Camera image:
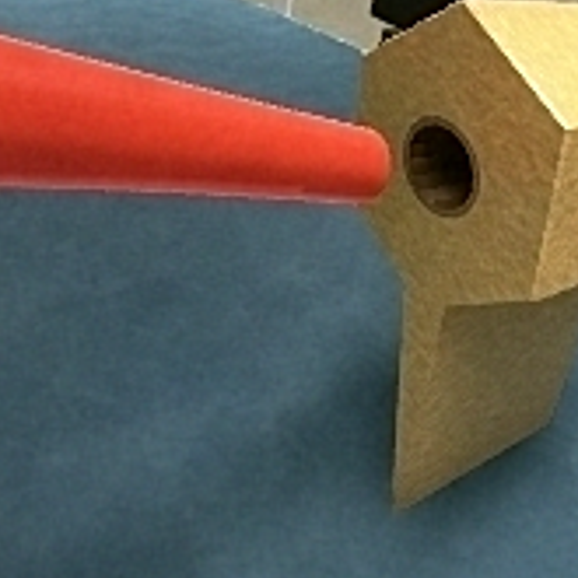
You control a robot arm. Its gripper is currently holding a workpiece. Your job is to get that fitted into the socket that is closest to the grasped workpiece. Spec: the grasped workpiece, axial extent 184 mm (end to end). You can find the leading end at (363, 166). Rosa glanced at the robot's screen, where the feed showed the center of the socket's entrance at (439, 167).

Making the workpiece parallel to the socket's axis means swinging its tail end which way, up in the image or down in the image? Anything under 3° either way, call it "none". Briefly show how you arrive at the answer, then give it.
Leading end at (363, 166)
30 mm back along its center line: (68, 121)
If it were straight, that would be at (51, 214)
The difference has a component of 86.6 px up in the image
At about 13.47 px/mm, that's 86.6 / 13.47 = 6.4 mm
Its tail end leans asin(6.4 / 30) = 12° that way, so its leading end points down in the image
Answer: down
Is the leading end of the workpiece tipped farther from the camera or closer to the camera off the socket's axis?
farther
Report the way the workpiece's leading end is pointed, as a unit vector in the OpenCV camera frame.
[0.62, 0.06, 0.78]
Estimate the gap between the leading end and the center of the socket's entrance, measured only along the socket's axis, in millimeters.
11.7
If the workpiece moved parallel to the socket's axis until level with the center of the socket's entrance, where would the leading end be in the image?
(443, 154)
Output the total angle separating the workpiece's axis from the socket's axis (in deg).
16
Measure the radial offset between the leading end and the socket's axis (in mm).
1.8
